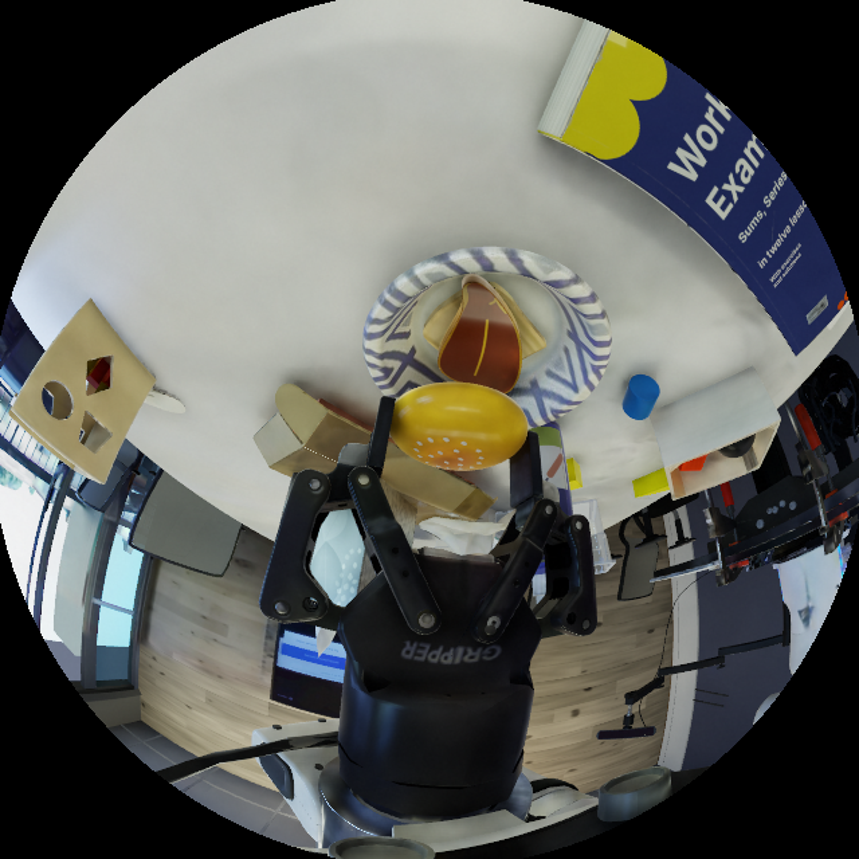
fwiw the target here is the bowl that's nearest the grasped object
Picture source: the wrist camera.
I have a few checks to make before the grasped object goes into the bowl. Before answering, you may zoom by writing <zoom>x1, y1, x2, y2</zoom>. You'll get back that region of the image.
<zoom>210, 70, 690, 550</zoom>
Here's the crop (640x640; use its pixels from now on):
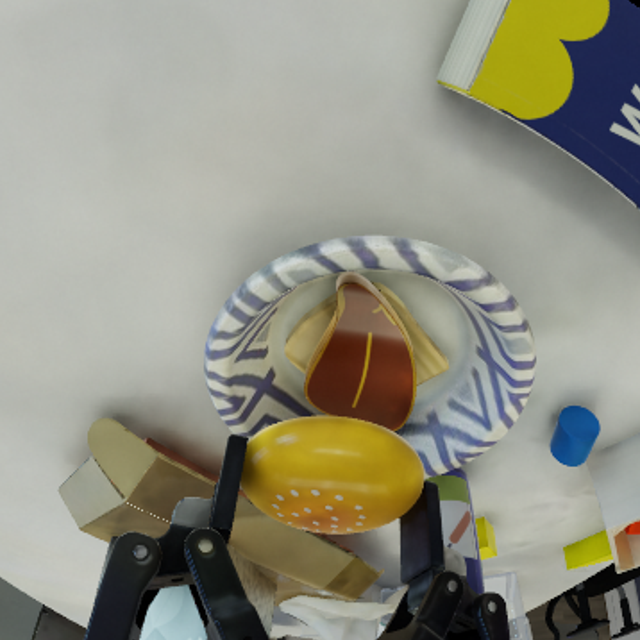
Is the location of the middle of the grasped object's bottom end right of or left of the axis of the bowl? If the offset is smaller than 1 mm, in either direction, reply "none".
left
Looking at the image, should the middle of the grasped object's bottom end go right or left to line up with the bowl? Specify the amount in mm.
17.2 mm right
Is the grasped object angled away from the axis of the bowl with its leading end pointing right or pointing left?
right
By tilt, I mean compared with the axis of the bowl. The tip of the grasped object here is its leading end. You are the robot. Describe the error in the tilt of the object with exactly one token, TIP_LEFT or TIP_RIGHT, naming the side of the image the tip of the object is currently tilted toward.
TIP_RIGHT
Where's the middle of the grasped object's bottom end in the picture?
[331, 468]
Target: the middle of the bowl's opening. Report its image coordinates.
[371, 399]
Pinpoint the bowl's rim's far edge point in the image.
[368, 478]
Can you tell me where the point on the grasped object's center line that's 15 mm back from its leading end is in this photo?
[328, 503]
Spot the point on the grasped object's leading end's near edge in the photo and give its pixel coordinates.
[325, 412]
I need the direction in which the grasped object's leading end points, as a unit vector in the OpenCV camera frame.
[0.11, -0.87, 0.48]
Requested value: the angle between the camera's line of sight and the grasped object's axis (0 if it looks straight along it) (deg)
60
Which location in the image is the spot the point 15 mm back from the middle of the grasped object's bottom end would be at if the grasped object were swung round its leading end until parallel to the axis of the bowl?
[329, 502]
